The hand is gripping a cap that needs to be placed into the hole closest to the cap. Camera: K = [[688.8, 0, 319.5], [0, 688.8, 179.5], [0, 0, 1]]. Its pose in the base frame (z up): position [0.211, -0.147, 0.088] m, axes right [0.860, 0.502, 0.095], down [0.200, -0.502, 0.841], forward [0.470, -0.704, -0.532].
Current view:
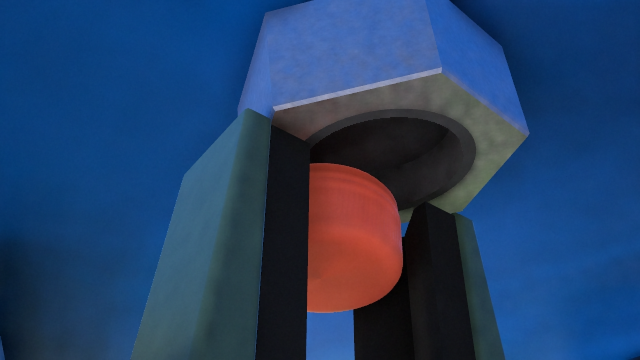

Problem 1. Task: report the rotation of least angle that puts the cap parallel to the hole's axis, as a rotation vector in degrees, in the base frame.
[3, 10, 0]
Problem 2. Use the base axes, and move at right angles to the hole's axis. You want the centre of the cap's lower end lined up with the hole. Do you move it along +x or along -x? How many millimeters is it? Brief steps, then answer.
Move right ≈ 11.6 mm, along [0.80, 0.60, 0.00]
Move farther from the camera ≈ -5.4 mm, along [0.60, -0.80, 0.00]
x: 11.6 × 0.8 + -5.4 × 0.6 = 6.0 mm
Answer: 6.0 mm +x
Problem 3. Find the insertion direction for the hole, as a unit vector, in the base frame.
[0.00, 0.00, -1.00]
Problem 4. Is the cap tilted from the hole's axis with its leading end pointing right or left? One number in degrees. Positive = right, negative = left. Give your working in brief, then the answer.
Leading end at (322, 209)
10 mm back along its center line: (321, 254)
If it were straight, that would be at (328, 257)
The difference has a component of 5.8 px left
At about 5.65 px/mm, that's 5.8 / 5.65 = 1.0 mm
Its tail end leans asin(1.0 / 10) = 6° that way, so its leading end points right
Answer: 6
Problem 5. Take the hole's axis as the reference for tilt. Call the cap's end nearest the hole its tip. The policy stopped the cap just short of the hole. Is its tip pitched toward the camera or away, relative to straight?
Its tip is pitched away from the camera.
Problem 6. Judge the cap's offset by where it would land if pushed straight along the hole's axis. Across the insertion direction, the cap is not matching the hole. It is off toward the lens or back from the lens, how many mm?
Back from the lens, 5.4 mm.
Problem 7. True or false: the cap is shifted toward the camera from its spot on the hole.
False
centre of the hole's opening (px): (381, 168)
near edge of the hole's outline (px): (377, 118)
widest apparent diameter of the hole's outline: 167 px
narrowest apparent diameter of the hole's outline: 89 px
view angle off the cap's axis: 53°
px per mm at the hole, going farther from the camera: 3.0
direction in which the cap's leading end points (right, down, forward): [0.02, -0.77, 0.64]
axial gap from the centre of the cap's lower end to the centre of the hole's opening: 3.7 mm
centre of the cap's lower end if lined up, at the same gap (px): (384, 185)
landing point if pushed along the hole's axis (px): (321, 192)
